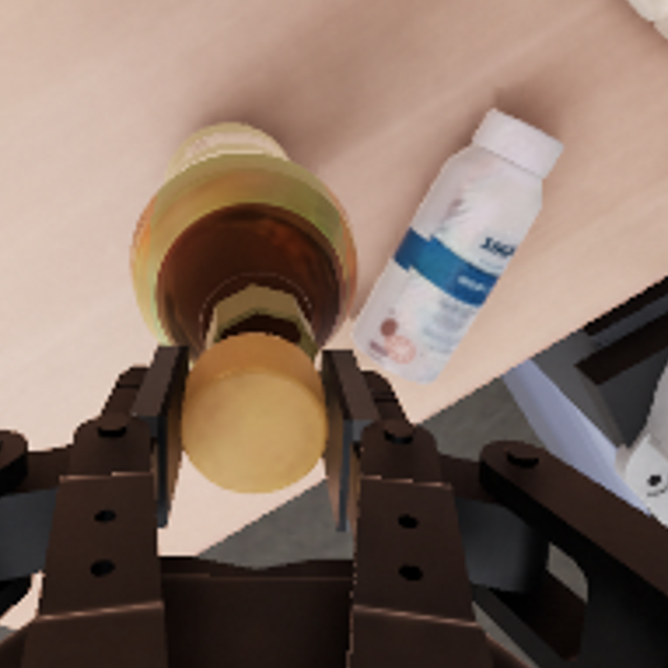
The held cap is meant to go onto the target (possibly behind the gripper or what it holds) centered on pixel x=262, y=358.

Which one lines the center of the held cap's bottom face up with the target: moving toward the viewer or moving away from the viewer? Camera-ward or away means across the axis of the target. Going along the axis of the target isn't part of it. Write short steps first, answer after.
Leading end at (253, 393), target at (262, 358)
Gap along the axis ≈ 2.3 mm
Pushed straight on, it lands at (253, 388)
Its miss has a component of 28.0 px away from the viewer
Scale that way ≈ 3.93 px/mm
Offset = 28.0 / 3.93 = 7.1 mm
Final answer: toward
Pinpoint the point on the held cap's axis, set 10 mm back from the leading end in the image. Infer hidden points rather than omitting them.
(254, 418)
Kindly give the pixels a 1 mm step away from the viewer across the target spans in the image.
4.0
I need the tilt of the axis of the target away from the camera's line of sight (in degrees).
28
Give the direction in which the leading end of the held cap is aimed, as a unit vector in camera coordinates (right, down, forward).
[-0.02, -0.30, 0.95]
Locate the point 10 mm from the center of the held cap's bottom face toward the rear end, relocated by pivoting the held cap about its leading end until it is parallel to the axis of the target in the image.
(257, 417)
